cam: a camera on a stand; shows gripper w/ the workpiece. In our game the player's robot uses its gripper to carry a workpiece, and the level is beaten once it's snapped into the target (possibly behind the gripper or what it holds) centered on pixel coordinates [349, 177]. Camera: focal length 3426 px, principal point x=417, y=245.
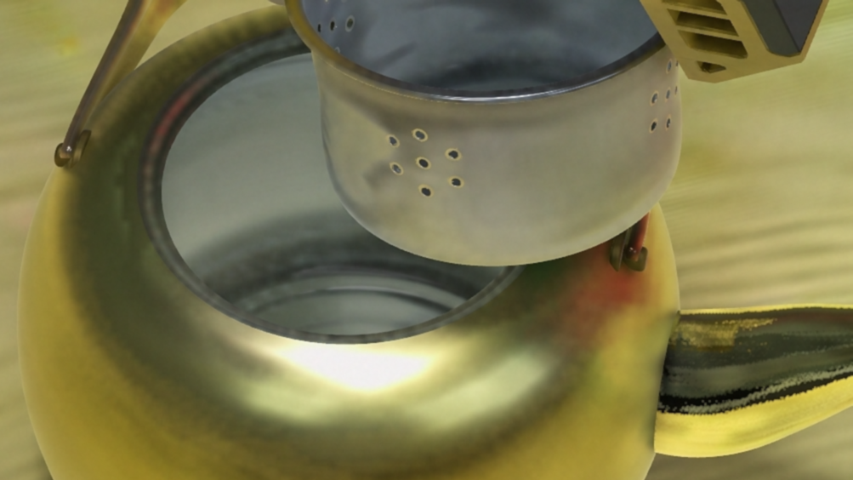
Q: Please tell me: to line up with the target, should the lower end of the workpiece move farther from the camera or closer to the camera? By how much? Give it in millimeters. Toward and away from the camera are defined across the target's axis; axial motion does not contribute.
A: 11 mm farther
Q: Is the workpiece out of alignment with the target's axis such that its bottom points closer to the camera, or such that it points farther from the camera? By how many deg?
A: 12° closer
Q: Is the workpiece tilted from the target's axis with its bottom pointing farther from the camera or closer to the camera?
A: Closer
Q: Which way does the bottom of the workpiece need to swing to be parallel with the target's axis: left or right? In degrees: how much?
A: 4° left
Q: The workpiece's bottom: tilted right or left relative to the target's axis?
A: Right
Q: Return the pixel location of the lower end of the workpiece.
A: x=504, y=167
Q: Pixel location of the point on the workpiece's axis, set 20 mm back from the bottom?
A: x=498, y=79
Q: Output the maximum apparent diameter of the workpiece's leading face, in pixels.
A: 327
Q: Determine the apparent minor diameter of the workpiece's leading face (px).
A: 199
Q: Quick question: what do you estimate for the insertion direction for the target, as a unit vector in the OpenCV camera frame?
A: [0.00, 0.64, 0.77]
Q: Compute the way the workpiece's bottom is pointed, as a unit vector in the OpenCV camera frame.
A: [0.07, 0.78, 0.62]
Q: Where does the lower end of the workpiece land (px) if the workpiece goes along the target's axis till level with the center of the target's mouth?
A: x=502, y=222
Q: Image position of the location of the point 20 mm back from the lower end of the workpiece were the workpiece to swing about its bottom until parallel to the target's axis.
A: x=507, y=94
